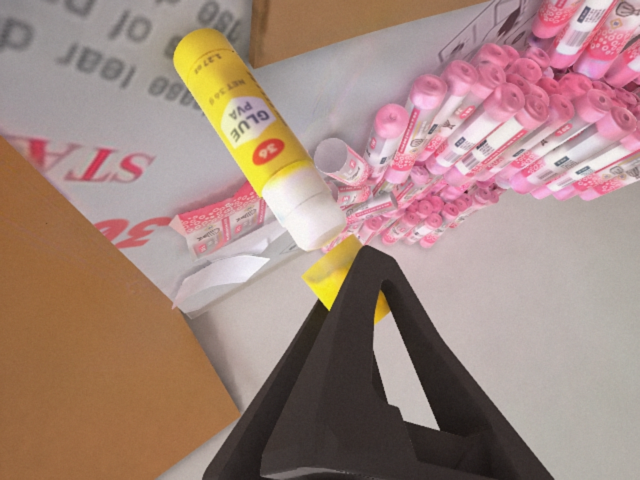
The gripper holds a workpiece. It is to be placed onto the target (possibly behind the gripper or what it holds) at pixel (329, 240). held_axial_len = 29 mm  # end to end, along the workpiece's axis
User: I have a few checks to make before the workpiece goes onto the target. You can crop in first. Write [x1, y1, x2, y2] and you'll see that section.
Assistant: [240, 190, 390, 340]
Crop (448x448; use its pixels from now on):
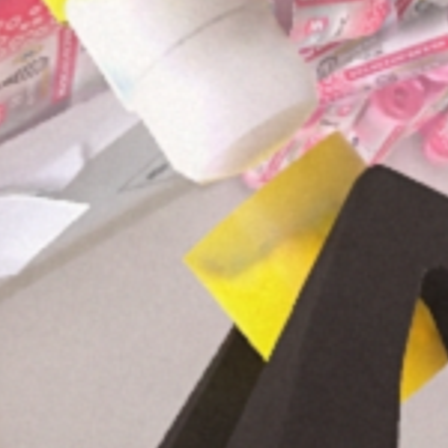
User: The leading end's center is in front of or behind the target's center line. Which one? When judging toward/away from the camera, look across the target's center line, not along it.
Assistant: behind
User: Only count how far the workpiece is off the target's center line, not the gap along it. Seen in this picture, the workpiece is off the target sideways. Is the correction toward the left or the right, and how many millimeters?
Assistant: Toward the right, 3.6 mm
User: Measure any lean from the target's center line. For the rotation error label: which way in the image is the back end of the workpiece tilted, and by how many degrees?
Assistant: Right, 5°
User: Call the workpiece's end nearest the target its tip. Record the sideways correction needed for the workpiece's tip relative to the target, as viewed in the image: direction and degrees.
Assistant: Right, 5°
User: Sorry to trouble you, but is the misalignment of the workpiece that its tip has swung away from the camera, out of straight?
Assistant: No
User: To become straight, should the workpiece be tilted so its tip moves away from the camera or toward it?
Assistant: It should be tilted so its tip moves away from the camera.
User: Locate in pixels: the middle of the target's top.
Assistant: (266, 151)
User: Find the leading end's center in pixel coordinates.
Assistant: (261, 194)
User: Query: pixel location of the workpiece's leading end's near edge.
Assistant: (257, 190)
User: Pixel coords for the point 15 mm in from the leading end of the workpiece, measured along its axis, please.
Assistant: (337, 285)
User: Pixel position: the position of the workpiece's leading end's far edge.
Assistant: (264, 198)
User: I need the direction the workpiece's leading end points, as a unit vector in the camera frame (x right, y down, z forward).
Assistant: [-0.64, -0.76, 0.10]
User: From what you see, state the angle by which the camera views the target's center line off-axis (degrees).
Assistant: 80
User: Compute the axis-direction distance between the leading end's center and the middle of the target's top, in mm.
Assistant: 3.3
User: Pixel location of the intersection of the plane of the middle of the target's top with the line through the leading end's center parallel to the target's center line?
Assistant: (247, 173)
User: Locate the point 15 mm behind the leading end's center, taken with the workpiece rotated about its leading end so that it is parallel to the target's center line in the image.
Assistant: (328, 292)
